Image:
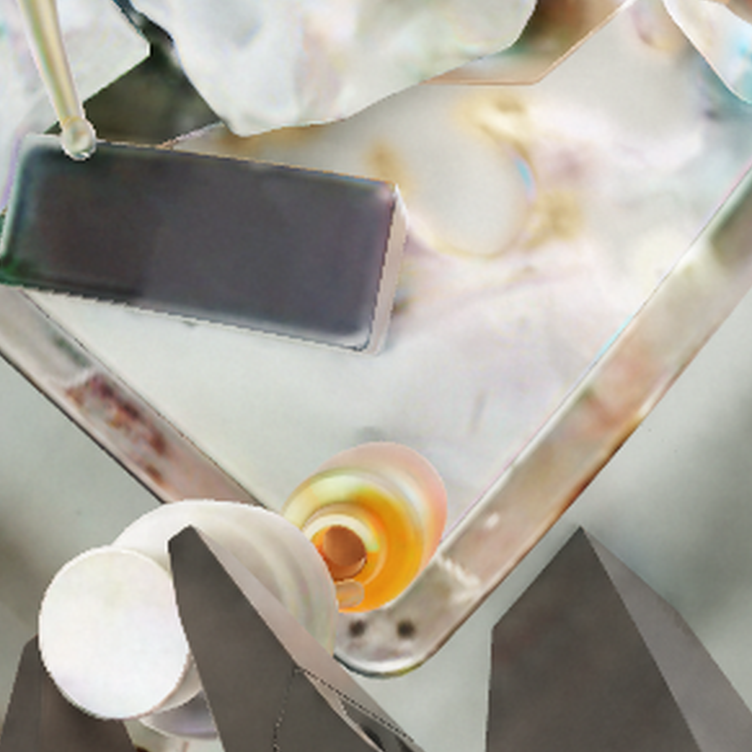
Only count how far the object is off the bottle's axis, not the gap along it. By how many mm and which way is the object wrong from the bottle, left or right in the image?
5 mm right
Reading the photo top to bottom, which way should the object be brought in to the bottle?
Toward the top
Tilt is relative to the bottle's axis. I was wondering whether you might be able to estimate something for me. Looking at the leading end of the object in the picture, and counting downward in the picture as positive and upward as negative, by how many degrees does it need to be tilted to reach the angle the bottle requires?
-9°
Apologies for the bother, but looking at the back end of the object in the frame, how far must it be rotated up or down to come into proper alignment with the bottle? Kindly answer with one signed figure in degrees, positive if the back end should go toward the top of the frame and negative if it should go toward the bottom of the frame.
-9°
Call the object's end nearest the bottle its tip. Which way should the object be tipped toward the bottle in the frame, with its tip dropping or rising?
rising
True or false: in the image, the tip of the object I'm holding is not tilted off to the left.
True
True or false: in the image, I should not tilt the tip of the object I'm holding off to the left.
False
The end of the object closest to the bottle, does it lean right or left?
It leans right.
